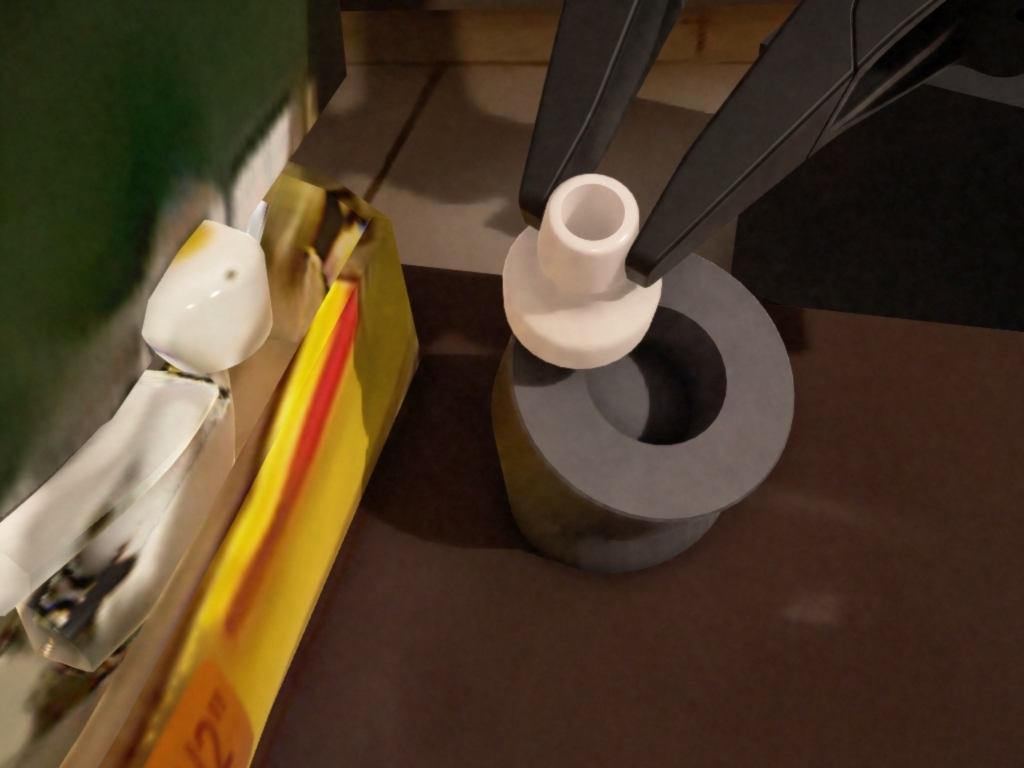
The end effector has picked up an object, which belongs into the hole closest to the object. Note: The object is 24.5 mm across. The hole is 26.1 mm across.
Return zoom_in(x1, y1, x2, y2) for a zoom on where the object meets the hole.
zoom_in(320, 70, 810, 560)
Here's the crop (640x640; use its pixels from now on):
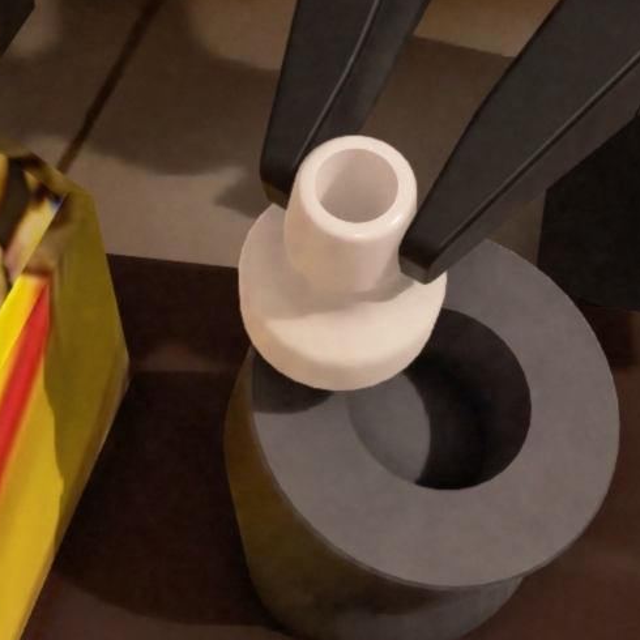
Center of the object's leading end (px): x=337, y=299
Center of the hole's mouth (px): x=438, y=395
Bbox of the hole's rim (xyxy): [344, 306, 530, 490]
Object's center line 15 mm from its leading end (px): x=346, y=245
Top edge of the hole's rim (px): x=433, y=306
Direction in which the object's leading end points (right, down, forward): [0.02, 0.30, 0.95]
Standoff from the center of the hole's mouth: 10.2 mm
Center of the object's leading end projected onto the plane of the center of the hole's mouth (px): x=320, y=331
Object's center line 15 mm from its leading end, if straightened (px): x=368, y=244
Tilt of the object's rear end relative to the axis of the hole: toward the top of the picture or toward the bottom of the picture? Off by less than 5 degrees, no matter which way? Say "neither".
neither
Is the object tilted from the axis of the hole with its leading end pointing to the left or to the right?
Right
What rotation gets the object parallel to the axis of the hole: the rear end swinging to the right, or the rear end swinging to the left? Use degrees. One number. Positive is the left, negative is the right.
-10
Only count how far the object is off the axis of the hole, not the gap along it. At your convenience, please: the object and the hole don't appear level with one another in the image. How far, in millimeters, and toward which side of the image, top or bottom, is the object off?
Toward the top, 8.4 mm
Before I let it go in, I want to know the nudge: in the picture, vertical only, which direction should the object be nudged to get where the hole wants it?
Down
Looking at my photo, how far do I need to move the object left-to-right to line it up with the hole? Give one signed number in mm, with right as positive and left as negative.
+16.1 mm
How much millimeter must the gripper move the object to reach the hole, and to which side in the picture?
16.1 mm to the right
